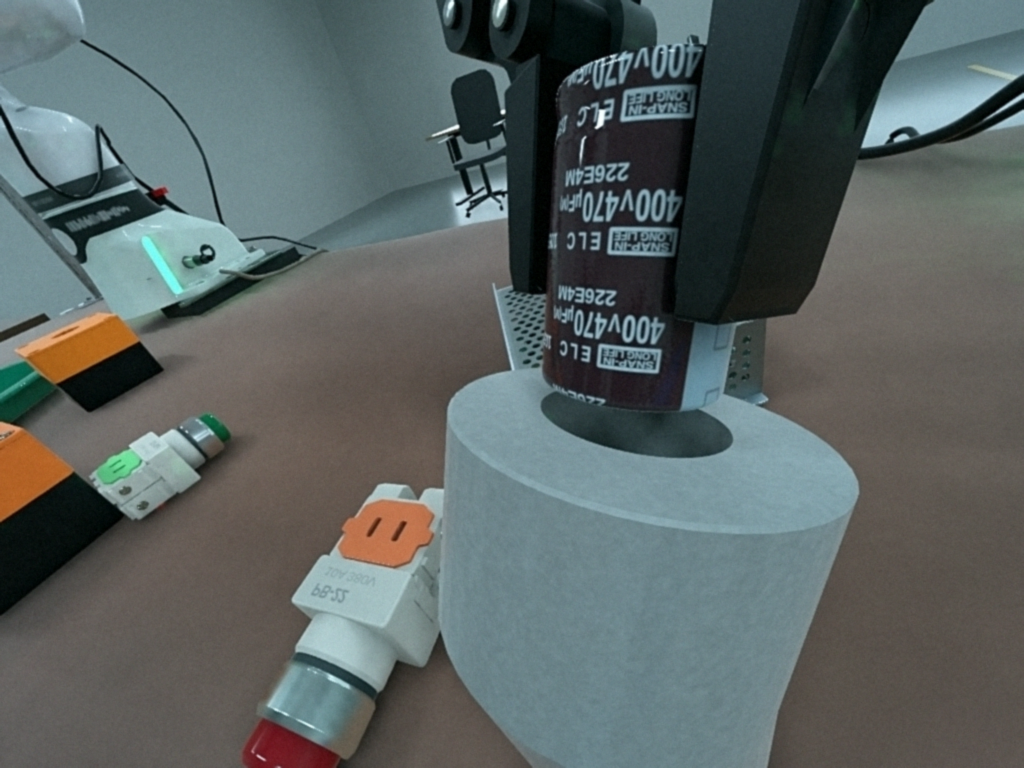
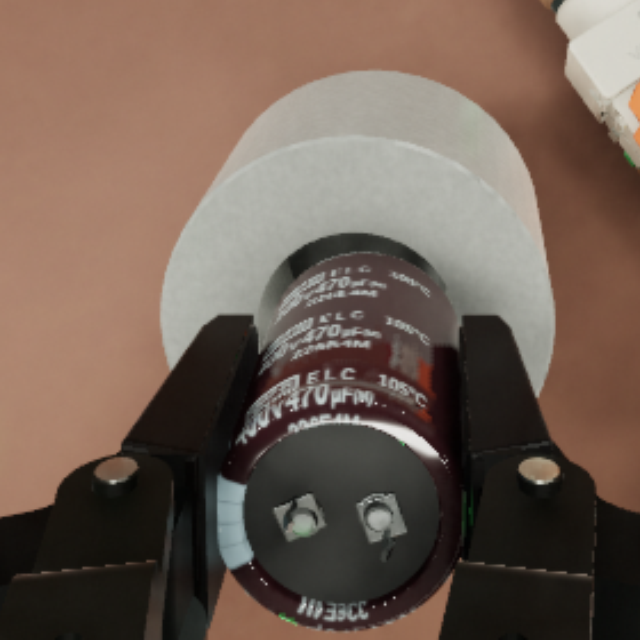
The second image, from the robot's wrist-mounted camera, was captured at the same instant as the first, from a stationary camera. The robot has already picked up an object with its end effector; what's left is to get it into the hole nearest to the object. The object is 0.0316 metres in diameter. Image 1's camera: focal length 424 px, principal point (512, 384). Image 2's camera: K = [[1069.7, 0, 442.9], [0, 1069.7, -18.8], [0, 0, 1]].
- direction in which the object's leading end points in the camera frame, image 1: [-0.03, 0.95, 0.30]
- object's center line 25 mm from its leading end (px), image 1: (644, 239)
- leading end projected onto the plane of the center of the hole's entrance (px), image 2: (368, 324)
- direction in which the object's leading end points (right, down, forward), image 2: [-0.01, -0.13, 0.99]
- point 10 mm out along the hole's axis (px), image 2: (350, 357)
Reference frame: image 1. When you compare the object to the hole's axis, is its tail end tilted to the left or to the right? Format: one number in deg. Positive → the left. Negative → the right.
3
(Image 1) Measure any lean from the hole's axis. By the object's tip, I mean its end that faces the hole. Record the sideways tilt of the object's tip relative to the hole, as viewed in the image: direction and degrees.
Right, 3°
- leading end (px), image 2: (365, 341)
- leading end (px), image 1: (627, 383)
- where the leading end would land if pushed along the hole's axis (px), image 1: (622, 411)
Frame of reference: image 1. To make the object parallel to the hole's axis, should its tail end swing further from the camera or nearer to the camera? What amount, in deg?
1 degree further
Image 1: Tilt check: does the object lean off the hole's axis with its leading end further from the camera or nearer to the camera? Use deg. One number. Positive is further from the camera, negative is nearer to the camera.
1
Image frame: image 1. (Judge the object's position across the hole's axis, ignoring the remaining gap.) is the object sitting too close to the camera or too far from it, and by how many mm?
too far from the camera, 0.9 mm
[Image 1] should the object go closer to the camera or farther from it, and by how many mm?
closer to the camera, 0.9 mm
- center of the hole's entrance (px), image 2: (356, 326)
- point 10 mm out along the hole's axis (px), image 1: (641, 362)
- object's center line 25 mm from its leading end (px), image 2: (353, 423)
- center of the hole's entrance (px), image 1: (631, 415)
